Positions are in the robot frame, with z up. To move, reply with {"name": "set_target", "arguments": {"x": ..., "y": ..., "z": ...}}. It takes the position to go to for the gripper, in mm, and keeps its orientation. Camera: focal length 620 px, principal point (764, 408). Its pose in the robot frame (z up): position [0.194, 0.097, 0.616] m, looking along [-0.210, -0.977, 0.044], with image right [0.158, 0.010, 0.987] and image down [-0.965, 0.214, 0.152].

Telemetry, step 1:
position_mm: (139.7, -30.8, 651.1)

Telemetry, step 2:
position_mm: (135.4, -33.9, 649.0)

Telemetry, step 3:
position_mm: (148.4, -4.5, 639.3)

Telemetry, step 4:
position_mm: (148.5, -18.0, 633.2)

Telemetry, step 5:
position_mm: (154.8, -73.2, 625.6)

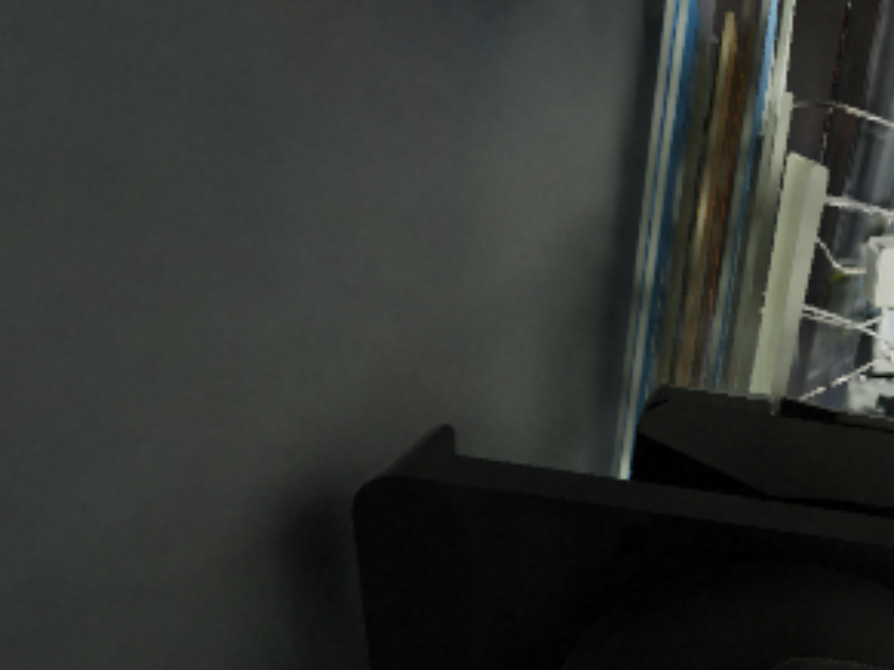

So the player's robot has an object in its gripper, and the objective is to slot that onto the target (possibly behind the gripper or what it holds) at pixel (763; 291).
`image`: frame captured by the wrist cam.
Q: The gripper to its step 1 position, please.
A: {"name": "set_target", "arguments": {"x": 139.7, "y": -30.8, "z": 651.1}}
